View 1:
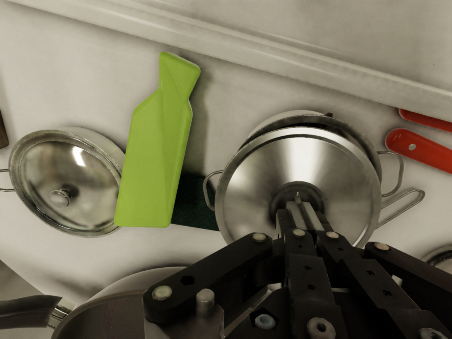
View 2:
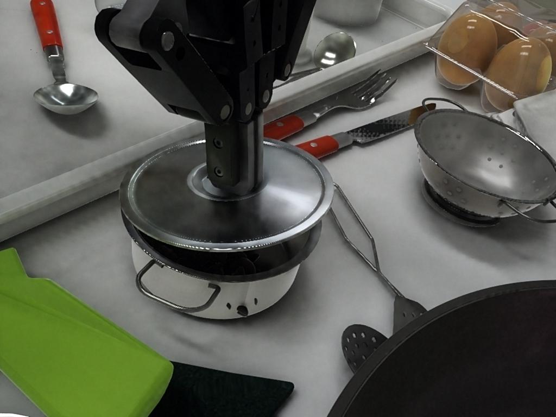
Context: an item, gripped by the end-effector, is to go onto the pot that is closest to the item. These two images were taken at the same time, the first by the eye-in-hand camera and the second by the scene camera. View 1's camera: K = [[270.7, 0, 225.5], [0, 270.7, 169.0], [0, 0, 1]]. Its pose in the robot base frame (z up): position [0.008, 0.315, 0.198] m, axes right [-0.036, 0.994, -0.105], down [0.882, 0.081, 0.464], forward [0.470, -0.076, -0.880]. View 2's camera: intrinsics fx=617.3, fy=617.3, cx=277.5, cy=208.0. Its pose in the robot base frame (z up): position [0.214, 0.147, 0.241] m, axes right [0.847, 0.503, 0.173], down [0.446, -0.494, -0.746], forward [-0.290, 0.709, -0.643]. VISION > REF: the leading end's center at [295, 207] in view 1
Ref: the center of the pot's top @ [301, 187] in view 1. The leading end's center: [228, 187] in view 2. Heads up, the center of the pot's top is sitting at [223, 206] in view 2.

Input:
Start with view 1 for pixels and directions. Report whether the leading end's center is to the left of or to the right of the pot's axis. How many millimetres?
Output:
Left, 6.7 mm
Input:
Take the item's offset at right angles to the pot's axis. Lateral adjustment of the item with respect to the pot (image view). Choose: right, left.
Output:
Right
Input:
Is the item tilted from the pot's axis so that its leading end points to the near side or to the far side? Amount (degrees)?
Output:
Far side, 9.9 deg
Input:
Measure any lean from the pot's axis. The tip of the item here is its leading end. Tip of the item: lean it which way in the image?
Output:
Right
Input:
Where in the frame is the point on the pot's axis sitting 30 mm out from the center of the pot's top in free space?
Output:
[308, 214]
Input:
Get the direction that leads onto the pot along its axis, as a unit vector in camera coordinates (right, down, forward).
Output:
[0.11, -0.46, 0.88]
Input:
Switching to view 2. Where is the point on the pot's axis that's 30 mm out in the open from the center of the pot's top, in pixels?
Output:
[231, 158]
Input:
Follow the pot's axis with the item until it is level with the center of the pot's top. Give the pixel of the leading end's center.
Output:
[223, 215]
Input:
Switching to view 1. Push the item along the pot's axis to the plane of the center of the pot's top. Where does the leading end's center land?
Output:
[291, 191]
